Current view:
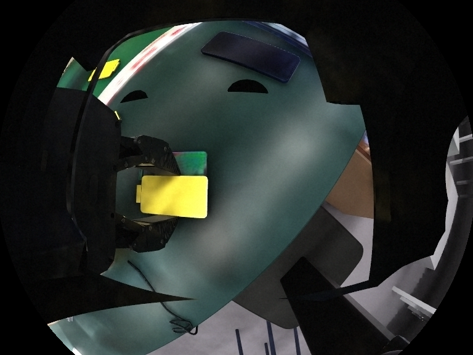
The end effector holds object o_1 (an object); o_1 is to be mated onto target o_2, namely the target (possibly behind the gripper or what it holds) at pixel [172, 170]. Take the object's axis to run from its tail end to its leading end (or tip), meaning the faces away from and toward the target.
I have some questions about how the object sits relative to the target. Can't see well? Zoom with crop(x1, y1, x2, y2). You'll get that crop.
crop(100, 130, 270, 300)
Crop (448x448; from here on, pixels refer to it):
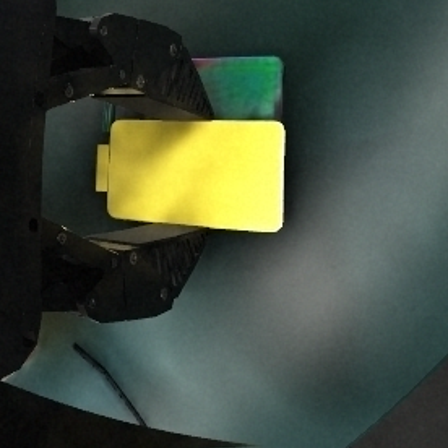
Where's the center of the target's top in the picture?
(190, 107)
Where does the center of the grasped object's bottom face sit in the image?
(188, 173)
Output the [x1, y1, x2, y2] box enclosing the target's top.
[111, 54, 283, 159]
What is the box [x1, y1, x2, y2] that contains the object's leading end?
[108, 119, 285, 232]
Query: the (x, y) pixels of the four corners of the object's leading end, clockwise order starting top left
(112, 119), (285, 121), (283, 232), (108, 217)
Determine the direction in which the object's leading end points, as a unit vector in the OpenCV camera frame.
[0.05, 0.13, 0.99]
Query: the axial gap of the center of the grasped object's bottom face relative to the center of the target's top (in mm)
5.8 mm
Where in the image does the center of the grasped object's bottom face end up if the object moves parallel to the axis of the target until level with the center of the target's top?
(193, 172)
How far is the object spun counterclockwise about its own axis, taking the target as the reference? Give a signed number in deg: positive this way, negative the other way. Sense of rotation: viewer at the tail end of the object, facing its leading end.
0
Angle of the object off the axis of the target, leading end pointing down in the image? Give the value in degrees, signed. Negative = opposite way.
+1
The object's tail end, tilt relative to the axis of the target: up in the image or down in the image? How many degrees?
Up, 1°
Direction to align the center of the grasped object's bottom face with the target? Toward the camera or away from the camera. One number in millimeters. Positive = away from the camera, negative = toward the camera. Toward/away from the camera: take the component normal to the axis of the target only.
+7.1
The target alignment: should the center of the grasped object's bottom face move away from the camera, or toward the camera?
Away
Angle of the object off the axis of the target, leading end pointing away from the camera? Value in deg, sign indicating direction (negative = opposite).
-1
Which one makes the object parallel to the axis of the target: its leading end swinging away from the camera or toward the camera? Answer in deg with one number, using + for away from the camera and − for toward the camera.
+1
